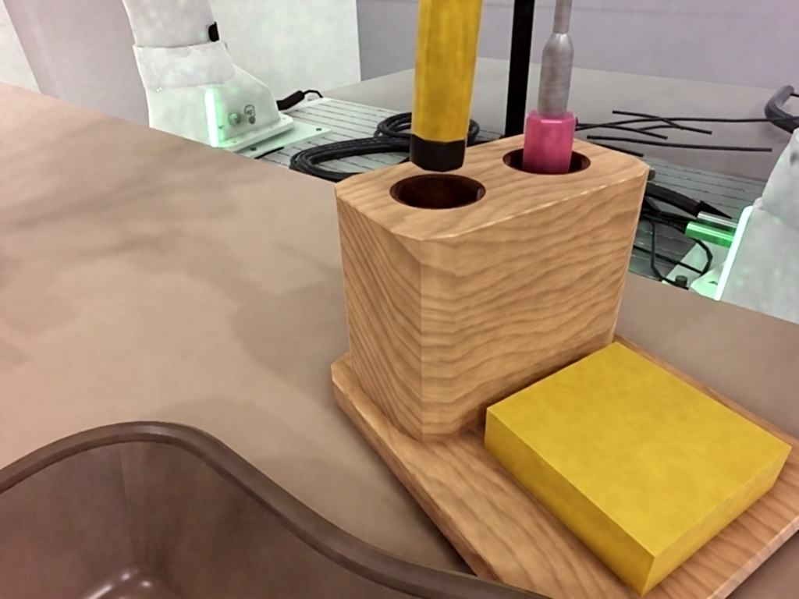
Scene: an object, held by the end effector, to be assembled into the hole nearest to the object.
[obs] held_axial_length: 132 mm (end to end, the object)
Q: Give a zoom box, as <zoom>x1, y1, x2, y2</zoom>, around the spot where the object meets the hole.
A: <zoom>250, 0, 540, 290</zoom>
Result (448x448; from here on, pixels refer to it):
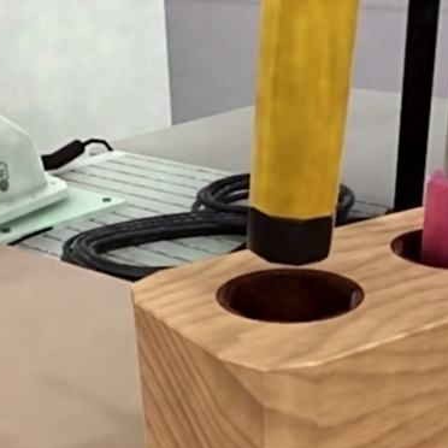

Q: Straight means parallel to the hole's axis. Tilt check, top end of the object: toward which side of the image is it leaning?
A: Right

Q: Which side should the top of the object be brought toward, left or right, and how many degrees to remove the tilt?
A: Left, 5°

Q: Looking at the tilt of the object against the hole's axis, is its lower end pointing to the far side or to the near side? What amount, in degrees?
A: Far side, 1 deg

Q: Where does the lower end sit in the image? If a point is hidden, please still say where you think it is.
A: (288, 252)

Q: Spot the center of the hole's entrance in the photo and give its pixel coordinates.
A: (289, 293)

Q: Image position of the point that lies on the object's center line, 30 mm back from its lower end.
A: (307, 47)

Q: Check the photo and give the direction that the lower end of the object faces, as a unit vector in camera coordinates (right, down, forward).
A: [-0.05, 0.83, 0.56]

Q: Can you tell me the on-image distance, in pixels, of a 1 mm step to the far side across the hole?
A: 2.3

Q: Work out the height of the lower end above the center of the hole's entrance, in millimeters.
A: 7.0 mm

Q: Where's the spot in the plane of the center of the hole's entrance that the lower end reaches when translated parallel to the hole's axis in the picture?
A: (288, 294)
